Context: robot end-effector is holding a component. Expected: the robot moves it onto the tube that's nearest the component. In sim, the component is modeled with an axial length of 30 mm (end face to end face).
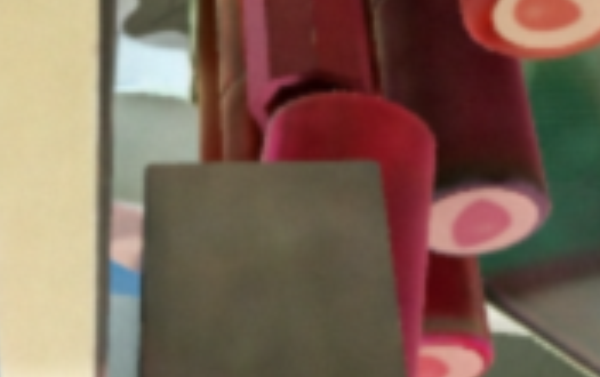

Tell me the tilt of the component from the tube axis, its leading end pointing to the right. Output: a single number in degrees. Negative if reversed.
12
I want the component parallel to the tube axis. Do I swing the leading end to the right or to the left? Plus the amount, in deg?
Left, 12°
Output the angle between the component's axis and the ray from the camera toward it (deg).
56°
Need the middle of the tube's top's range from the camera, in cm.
14.5 cm
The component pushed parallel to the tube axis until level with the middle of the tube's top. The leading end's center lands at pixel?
x=347, y=101
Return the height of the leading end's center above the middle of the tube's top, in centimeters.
0.5 cm
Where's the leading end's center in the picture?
x=351, y=139
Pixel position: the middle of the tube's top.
x=311, y=107
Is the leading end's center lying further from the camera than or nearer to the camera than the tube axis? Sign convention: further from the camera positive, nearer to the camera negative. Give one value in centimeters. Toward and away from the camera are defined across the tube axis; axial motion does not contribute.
0.0
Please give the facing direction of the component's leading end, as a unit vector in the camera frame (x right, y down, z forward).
[0.12, -0.73, 0.68]
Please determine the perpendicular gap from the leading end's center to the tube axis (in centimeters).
0.4 cm
